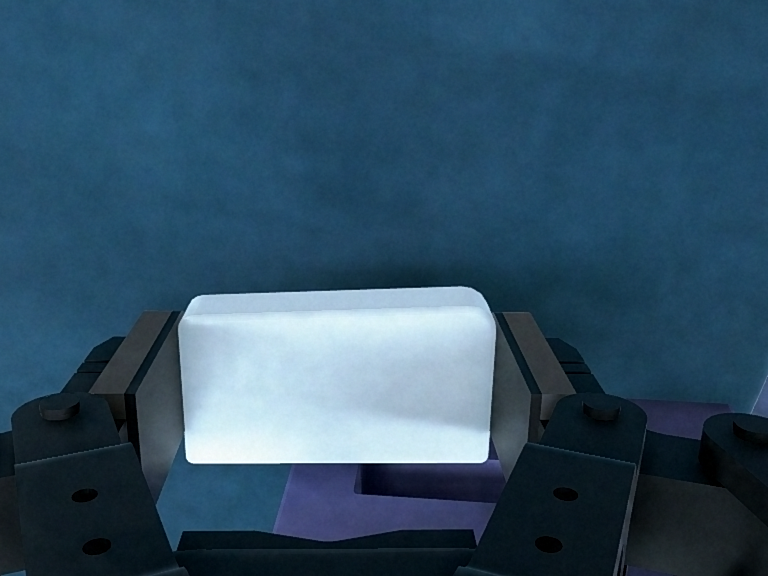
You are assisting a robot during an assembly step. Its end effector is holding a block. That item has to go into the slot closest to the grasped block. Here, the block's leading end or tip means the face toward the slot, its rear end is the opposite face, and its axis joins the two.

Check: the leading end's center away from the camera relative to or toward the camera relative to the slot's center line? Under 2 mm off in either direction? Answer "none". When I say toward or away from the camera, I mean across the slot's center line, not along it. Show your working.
Leading end at [338, 448], slot at [499, 481]
Gap along the axis ≈ 9.3 mm
Pushed straight in, it lands at [339, 485]
Its miss has a component of 10.4 px toward the camera
Scale that way ≈ 3.43 px/mm
Offset = 10.4 / 3.43 = 3.0 mm
So: toward

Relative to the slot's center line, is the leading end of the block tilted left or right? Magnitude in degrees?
left, 1°

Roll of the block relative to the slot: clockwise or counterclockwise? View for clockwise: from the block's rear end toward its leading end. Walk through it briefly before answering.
Across its leading end, its midline runs from [191, 448] to [483, 448]
Matched to the slot, that would run from [195, 439] to [485, 458]
So it's rolled about 7° counterclockwise
So: counterclockwise

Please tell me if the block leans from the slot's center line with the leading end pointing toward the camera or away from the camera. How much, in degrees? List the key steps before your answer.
If it were straight, the block would be seen about 51° from end-on
It's seen about 60° from end-on
Its rear end leans 60 - 51 = 9° away from the camera, so its leading end points toward the camera
So: toward, 9°

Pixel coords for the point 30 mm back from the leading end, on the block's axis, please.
[338, 302]

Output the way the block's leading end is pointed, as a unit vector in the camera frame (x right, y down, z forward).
[-0.02, 0.94, 0.33]

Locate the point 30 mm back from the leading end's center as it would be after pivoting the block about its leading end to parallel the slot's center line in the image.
[334, 313]
